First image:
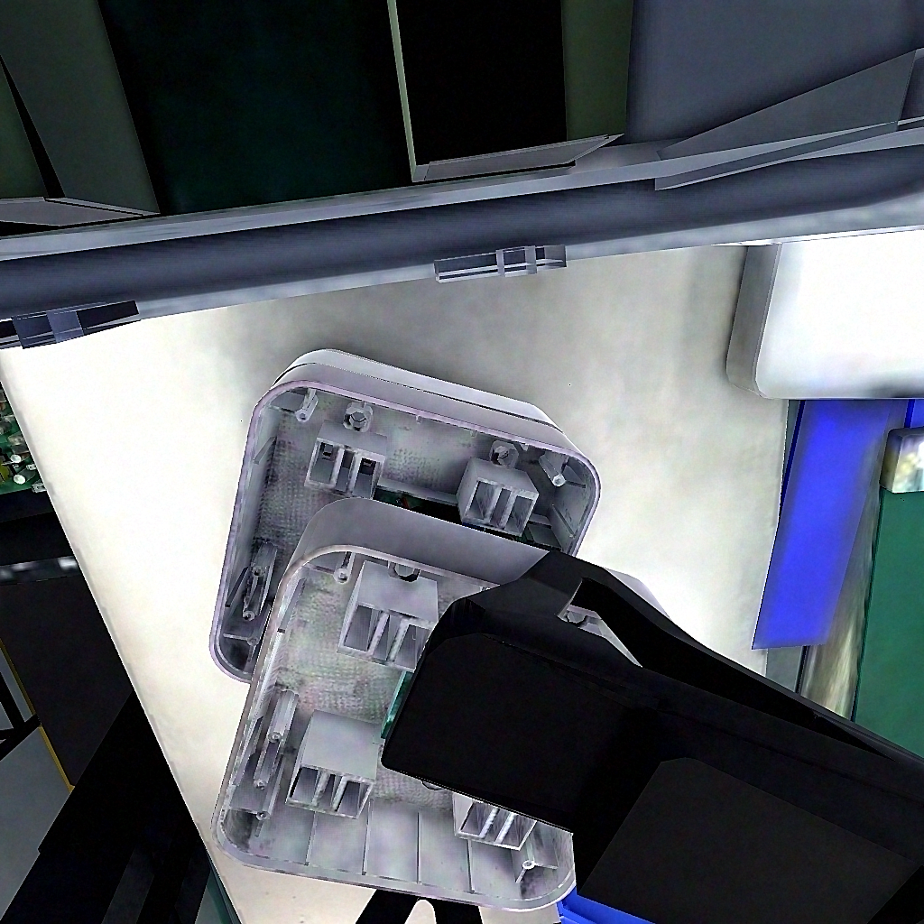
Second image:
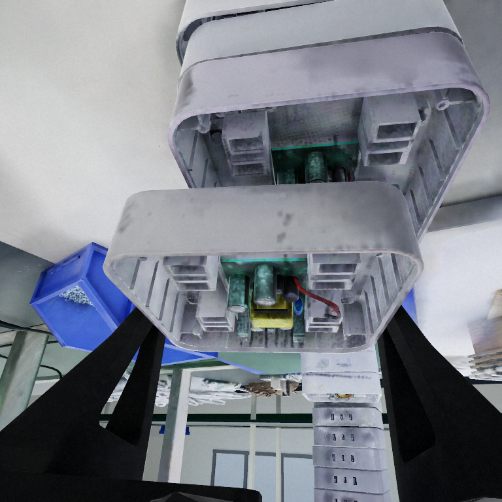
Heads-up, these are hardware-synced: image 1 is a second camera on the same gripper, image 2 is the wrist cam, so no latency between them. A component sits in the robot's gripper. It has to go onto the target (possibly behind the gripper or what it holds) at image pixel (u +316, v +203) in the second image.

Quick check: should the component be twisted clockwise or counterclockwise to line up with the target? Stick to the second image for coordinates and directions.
counterclockwise
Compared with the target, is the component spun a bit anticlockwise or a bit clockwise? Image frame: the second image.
clockwise
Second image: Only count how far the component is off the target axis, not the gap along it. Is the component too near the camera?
No
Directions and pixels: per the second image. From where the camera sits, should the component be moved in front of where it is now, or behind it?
in front
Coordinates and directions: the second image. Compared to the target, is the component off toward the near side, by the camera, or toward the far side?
Toward the far side, 18.2 mm.
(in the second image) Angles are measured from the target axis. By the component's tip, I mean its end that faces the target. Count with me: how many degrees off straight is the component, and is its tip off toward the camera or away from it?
3 degrees, away from the camera.
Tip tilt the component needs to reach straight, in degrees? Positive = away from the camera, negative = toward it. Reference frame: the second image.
-3°
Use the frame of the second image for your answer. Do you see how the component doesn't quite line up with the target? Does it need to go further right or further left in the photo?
It needs to go further right.
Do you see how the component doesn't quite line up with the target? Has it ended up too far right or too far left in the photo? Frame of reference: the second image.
It's ended up too far left.
